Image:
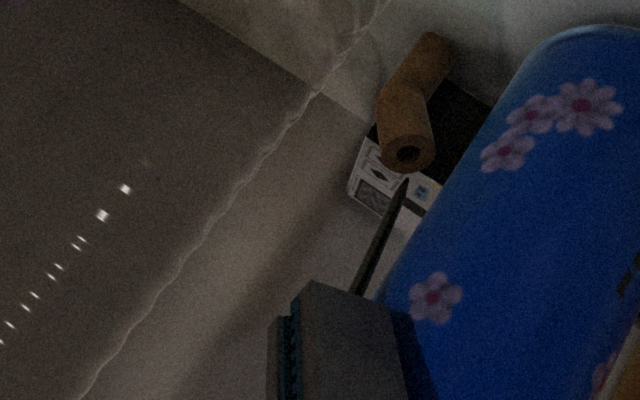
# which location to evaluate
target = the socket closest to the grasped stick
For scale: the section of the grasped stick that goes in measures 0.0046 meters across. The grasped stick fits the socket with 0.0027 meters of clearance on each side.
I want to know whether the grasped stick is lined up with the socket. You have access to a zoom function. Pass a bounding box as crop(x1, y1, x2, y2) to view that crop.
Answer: crop(360, 120, 470, 230)
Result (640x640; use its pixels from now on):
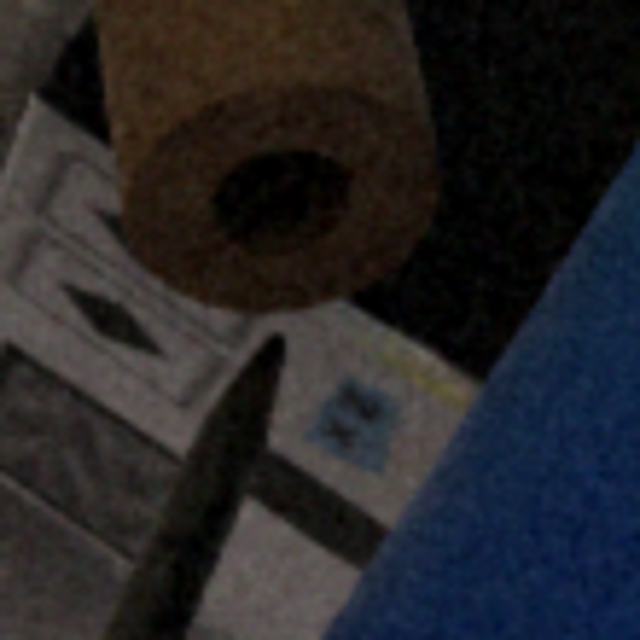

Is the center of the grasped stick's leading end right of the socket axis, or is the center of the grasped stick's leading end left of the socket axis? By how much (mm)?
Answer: left, 1.9 mm

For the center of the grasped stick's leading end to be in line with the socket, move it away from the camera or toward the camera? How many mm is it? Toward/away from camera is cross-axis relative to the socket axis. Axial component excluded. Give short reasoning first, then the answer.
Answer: Leading end at (277, 337), socket at (282, 202)
Gap along the axis ≈ 7.3 mm
Pushed straight in, it lands at (264, 263)
Its miss has a component of 56.4 px away from the camera
Scale that way ≈ 10.33 px/mm
Offset = 56.4 / 10.33 = 5.5 mm
=> toward, 5.5 mm

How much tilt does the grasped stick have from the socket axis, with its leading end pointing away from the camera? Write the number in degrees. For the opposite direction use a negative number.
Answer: 24

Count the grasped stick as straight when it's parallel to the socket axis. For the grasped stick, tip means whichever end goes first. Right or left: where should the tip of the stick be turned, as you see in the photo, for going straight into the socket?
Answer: left

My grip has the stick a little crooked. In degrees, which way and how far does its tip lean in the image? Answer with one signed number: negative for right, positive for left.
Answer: -14°
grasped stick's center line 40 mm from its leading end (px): (149, 623)
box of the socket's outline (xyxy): [210, 149, 354, 254]
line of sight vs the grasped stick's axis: 27°
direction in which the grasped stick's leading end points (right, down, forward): [0.32, -0.45, 0.84]
